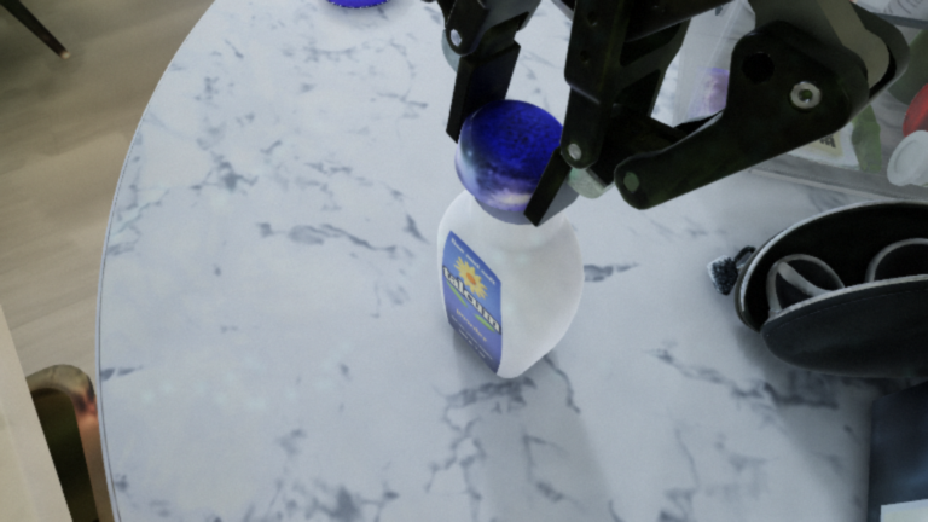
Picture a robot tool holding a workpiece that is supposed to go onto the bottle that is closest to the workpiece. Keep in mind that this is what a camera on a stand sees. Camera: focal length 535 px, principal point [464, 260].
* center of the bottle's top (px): [520, 184]
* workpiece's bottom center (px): [507, 167]
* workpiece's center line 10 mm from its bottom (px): [514, 149]
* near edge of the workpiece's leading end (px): [501, 211]
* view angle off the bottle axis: 38°
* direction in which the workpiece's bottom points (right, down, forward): [-0.16, 0.47, 0.86]
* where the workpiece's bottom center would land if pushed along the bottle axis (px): [507, 174]
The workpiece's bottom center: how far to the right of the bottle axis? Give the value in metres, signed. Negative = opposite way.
-0.005
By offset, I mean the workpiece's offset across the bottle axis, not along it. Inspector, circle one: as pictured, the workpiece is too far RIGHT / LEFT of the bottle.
Left
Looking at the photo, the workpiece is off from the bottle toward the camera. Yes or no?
No
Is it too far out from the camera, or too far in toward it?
Too far out from the camera, 4 mm.
